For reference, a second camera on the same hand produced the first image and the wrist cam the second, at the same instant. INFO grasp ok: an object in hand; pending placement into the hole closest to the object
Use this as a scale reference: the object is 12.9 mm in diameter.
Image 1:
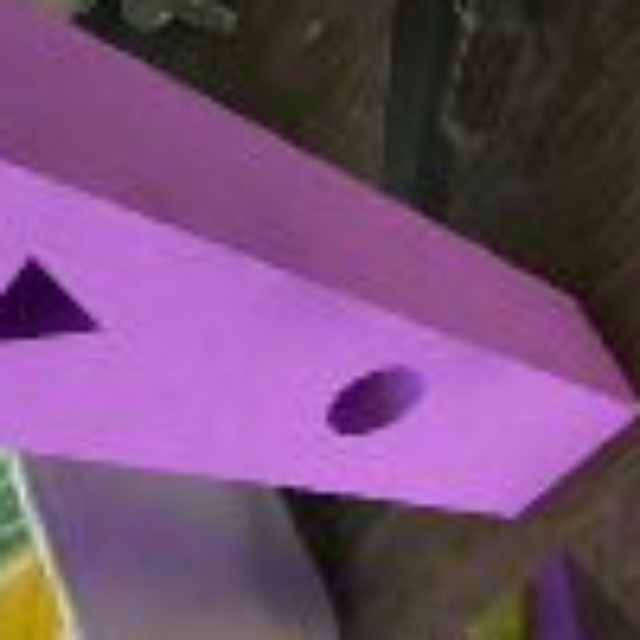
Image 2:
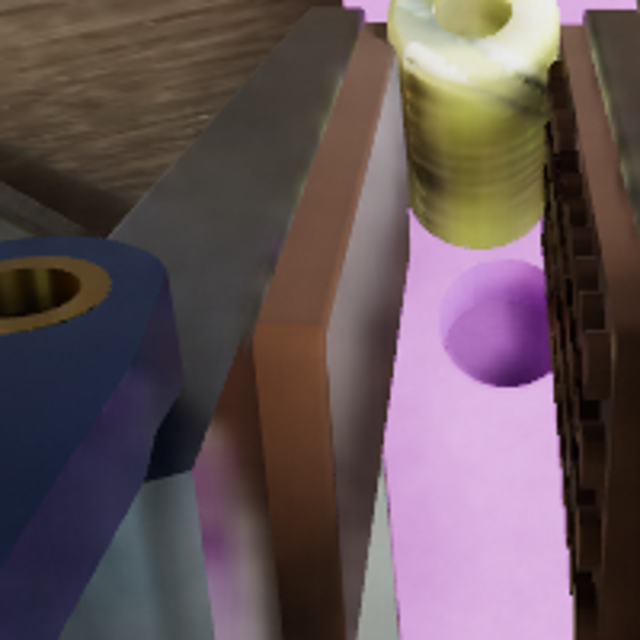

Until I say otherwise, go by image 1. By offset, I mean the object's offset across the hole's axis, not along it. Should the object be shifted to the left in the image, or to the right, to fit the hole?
It should be shifted to the left.
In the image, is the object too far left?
No
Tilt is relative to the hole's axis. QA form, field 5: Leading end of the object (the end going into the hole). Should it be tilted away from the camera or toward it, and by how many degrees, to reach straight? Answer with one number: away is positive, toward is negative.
10°
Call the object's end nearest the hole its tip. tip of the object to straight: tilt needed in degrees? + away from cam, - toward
+10°
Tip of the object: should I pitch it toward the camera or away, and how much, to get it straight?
Away, 10°
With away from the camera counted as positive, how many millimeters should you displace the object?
2.9 mm
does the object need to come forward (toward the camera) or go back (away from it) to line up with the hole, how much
back, 2.9 mm
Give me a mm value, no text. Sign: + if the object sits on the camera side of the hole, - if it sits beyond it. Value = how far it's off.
2.9
